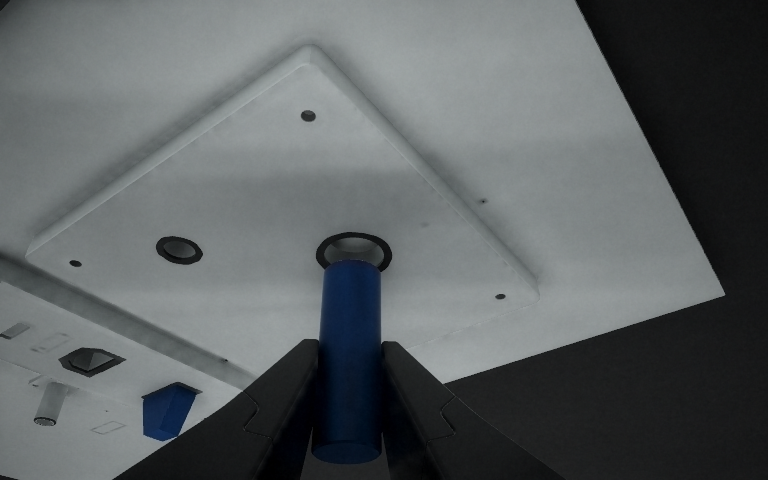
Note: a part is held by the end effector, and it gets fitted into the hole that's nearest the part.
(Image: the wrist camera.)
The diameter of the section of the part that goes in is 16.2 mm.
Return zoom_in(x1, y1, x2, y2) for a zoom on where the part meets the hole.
zoom_in(140, 160, 460, 480)
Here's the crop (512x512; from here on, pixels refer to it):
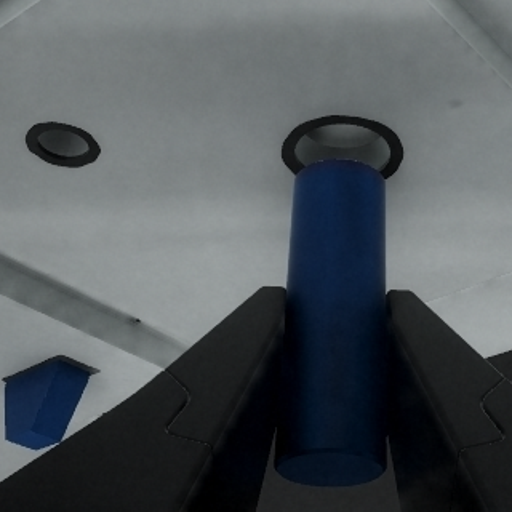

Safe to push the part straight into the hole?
Yes. It's lined up and straight, so push it straight in.
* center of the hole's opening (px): [342, 153]
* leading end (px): [339, 183]
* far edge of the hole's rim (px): [341, 181]
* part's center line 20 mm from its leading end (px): [336, 285]
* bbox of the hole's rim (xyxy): [294, 124, 390, 181]
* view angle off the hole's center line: 53 degrees
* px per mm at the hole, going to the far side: 3.4
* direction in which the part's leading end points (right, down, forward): [-0.01, -0.79, 0.61]
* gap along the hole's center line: 0.64 cm
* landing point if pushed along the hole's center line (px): [340, 154]
